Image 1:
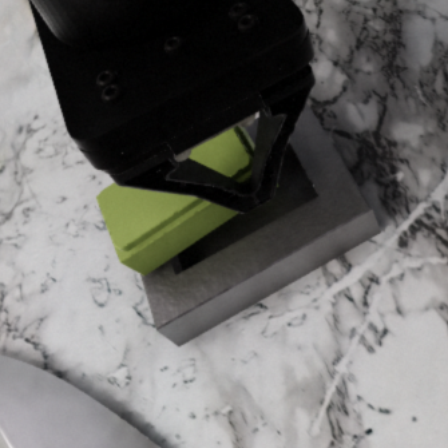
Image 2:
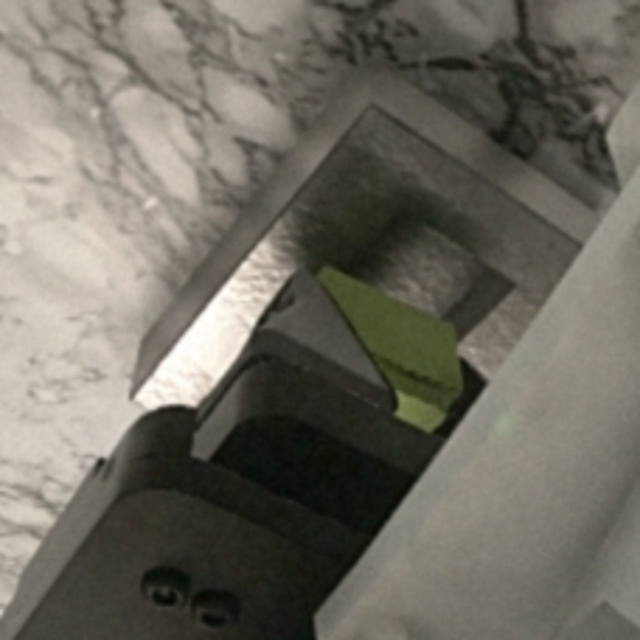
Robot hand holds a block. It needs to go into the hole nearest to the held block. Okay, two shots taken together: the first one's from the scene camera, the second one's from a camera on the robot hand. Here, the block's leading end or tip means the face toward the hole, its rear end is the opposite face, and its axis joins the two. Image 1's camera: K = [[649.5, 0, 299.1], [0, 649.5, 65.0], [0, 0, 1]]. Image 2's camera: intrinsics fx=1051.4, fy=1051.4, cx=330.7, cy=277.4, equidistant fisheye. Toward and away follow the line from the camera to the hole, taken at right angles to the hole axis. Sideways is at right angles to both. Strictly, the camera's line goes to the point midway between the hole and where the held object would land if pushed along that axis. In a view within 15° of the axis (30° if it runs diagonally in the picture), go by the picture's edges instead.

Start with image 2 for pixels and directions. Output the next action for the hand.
Swing the block's rear end 6° toward the camera, pivoting on its leading end. Turn it 3° clockwise, as seen from its rear end. Move the block 12 mm right and 6 mm toward the camera. Then guide it straight in.
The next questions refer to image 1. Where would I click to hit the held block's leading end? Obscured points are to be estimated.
(197, 199)
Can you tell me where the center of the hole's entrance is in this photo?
(234, 202)
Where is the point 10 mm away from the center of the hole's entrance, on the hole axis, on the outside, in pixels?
(226, 191)
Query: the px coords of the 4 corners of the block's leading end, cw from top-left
(119, 212), (245, 129), (279, 186), (144, 276)
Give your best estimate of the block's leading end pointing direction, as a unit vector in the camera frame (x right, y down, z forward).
[0.28, 0.52, 0.81]
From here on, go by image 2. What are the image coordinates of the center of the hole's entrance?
(365, 345)
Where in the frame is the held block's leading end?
(308, 386)
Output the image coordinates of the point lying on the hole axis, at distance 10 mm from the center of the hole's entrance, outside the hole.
(366, 376)
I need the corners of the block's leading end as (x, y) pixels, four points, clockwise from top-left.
(325, 264), (455, 325), (295, 484), (177, 440)
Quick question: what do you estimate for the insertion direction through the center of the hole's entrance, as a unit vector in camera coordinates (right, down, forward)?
[0.00, -0.59, 0.81]
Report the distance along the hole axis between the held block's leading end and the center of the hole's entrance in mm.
6 mm
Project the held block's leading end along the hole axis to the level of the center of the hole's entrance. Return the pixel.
(309, 369)
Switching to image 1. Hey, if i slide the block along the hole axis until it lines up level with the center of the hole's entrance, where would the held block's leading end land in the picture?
(202, 206)
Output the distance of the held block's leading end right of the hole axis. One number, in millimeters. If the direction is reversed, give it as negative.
-11
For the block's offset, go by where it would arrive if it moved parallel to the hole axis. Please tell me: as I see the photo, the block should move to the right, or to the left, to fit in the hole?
To the right
